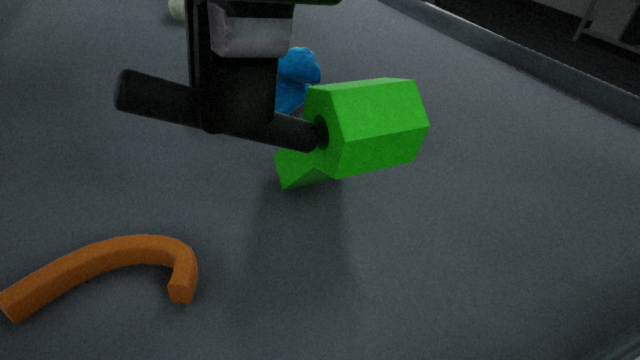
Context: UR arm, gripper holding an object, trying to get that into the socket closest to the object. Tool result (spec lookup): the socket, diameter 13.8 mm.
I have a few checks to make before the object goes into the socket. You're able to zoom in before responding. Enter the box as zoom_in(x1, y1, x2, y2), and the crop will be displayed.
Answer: zoom_in(250, 90, 350, 190)
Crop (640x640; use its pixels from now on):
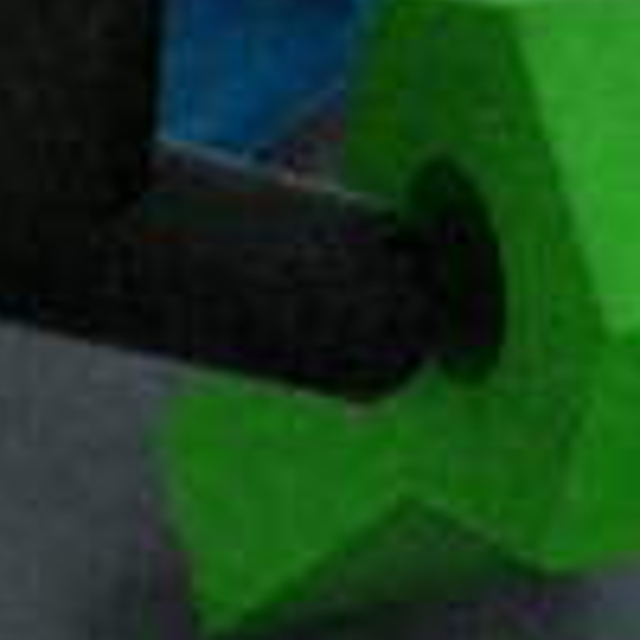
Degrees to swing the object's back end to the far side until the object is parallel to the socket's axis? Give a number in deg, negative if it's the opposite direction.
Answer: 15
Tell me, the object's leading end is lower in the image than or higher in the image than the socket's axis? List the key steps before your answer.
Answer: Leading end at [398, 311], socket at [452, 271]
Gap along the axis ≈ 3.3 mm
Pushed straight in, it lands at [447, 302]
Its miss has a component of 29.6 px toward the bottom of the picture
Scale that way ≈ 16.7 px/mm
Offset = 29.6 / 16.7 = 1.8 mm
So: Lower
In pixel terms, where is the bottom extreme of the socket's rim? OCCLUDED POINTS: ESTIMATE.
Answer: [472, 387]
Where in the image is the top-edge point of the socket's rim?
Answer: [431, 154]
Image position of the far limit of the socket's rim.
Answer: [405, 280]
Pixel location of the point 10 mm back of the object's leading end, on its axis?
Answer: [261, 276]
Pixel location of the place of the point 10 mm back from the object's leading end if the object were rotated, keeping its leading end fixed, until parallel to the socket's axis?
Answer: [243, 339]
